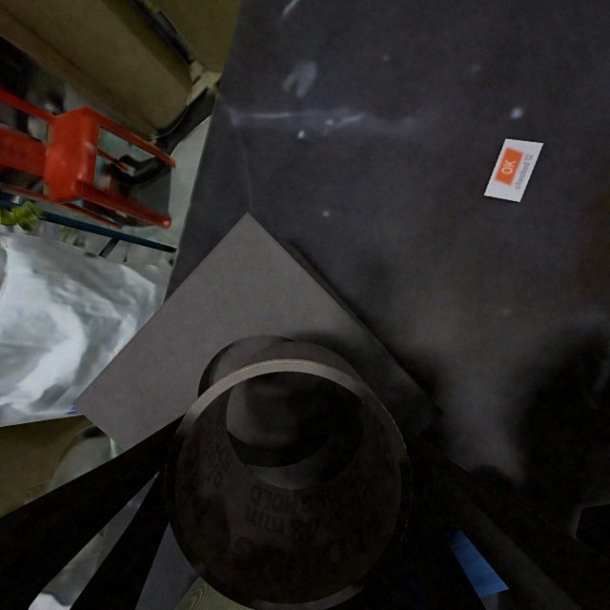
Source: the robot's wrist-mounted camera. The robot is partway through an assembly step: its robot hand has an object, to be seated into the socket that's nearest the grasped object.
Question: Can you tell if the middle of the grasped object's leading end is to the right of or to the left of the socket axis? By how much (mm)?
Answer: Right, 17 mm

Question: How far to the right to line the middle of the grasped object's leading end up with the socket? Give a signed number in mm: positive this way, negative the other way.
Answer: -17

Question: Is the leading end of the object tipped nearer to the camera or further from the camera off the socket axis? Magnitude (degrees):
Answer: Further, 10°

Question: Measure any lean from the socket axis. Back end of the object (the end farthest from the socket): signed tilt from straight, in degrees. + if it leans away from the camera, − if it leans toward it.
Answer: -10°

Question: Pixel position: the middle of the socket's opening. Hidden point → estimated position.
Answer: [267, 403]

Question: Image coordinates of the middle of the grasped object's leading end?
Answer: [295, 418]

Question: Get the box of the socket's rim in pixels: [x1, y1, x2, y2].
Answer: [197, 334, 339, 467]

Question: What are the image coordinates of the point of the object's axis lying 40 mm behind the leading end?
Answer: [289, 468]

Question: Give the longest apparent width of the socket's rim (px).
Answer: 142 px

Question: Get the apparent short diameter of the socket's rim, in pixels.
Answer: 131 px

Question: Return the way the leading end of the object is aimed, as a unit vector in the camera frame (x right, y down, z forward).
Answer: [0.01, 0.04, 1.00]

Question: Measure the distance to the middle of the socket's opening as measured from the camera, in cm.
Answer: 14.8 cm

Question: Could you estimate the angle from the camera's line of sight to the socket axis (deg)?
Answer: 33°

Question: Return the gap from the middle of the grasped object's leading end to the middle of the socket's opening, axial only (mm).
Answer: 10 mm

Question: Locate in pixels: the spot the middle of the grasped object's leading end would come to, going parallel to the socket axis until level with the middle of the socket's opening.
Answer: [296, 407]

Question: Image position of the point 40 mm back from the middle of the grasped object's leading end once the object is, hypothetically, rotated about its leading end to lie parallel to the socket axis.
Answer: [287, 485]

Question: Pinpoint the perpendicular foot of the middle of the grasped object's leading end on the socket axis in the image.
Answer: [264, 414]
